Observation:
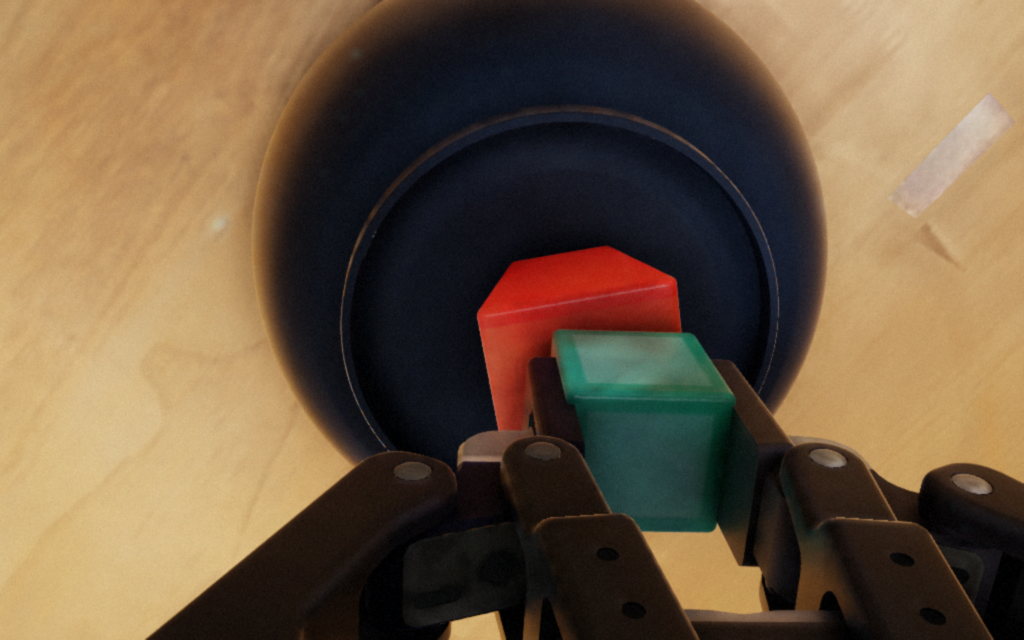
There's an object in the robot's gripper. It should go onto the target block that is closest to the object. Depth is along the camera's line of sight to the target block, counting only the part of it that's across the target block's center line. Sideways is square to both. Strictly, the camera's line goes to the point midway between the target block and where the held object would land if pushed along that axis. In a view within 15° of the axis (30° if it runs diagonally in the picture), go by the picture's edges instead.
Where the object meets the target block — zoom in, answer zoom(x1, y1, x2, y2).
zoom(260, 120, 780, 640)
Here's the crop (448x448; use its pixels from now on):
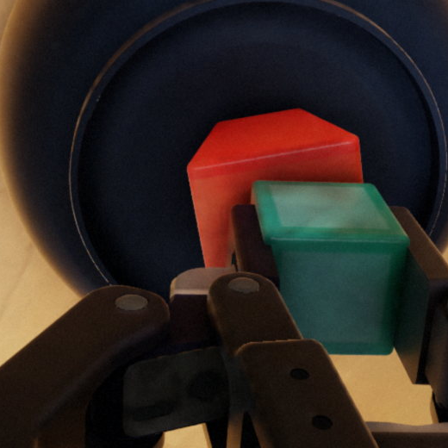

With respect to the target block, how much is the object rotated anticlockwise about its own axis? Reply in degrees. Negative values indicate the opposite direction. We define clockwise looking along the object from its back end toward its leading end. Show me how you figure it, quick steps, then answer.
Across its leading end, its midline runs from (247, 233) to (368, 236)
Matched to the target block, that would run from (248, 244) to (368, 224)
So it's rolled about 12° clockwise
Answer: -12

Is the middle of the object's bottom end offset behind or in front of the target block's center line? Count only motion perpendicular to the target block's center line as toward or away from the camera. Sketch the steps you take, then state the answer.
Leading end at (308, 234), target block at (283, 226)
Gap along the axis ≈ 2.1 mm
Pushed straight on, it lands at (306, 230)
Its miss has a component of 11.7 px away from the viewer
Scale that way ≈ 3.79 px/mm
Offset = 11.7 / 3.79 = 3.1 mm
Answer: Behind

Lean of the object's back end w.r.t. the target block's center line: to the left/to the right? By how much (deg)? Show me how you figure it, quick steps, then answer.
Leading end at (308, 234)
20 mm back along its center line: (323, 275)
If it were straight, that would be at (325, 276)
The difference has a component of 1.2 px to the left
At about 4.79 px/mm, that's 1.2 / 4.79 = 0.3 mm
Its back end leans asin(0.3 / 20) = 1° that way, so its leading end points to the right
Answer: 1 degree left
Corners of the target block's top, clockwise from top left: (186, 166), (359, 136), (373, 282), (213, 310)
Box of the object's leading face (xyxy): [244, 178, 375, 287]
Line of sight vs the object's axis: 27 degrees
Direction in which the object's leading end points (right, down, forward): [-0.05, -0.35, 0.93]
